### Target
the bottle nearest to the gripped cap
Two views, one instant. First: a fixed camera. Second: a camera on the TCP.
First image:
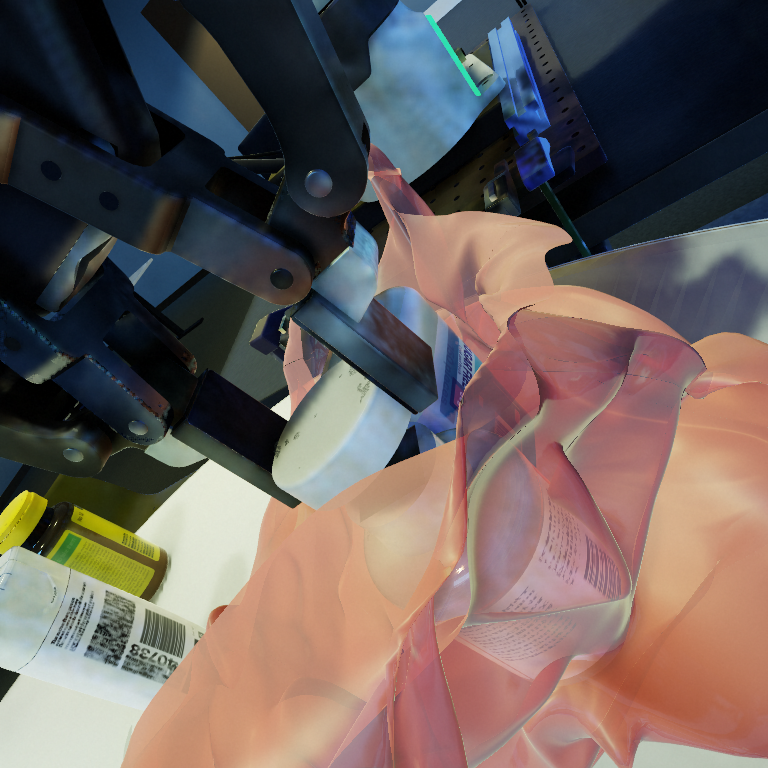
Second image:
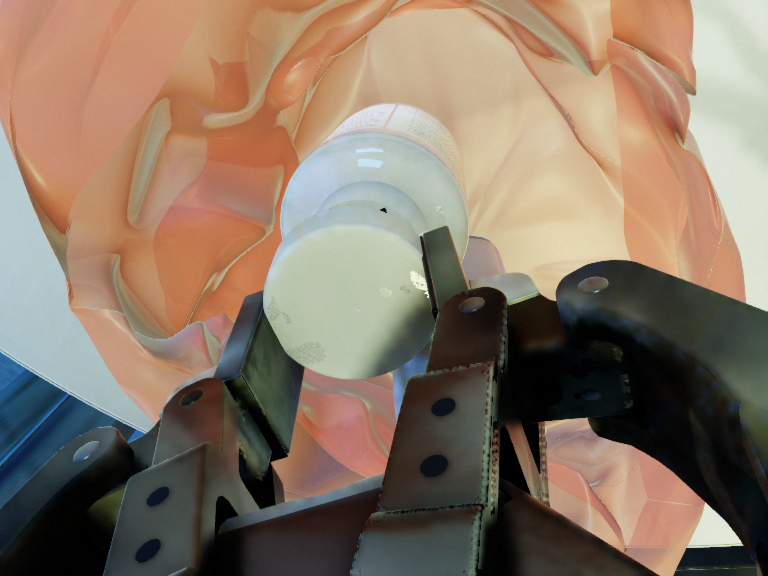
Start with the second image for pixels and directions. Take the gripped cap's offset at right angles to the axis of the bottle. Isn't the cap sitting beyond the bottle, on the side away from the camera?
Yes
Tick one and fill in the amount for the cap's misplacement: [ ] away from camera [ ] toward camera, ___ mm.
Away from camera, 1.6 mm
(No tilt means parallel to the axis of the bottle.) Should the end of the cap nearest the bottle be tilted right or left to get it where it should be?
right
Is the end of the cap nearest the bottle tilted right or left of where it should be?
left
